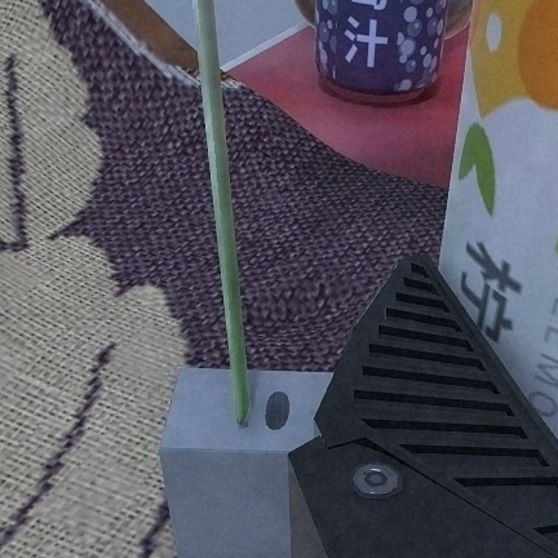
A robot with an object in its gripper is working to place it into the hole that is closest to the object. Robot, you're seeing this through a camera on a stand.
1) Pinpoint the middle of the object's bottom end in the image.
[243, 412]
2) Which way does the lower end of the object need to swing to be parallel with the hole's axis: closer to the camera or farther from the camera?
farther
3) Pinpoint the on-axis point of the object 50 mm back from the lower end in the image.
[217, 145]
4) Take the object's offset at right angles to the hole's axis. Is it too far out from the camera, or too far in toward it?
Too far in toward the camera, 1.2 mm.
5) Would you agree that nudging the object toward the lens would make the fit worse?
Yes
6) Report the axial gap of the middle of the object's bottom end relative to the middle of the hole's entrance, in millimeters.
0.9 mm
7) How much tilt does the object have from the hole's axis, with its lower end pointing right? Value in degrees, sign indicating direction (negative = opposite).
2
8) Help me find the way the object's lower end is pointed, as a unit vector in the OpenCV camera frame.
[0.00, 0.85, 0.52]
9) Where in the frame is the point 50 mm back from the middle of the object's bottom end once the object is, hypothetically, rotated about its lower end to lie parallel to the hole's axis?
[227, 167]
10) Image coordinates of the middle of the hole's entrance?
[277, 410]
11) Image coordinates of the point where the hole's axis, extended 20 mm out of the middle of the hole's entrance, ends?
[275, 328]
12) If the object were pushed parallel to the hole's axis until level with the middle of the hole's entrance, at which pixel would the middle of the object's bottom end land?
[243, 416]
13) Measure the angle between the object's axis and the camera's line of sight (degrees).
57°
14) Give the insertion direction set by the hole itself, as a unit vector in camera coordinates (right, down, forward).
[-0.06, 0.74, 0.67]
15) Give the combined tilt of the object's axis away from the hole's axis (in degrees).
11°
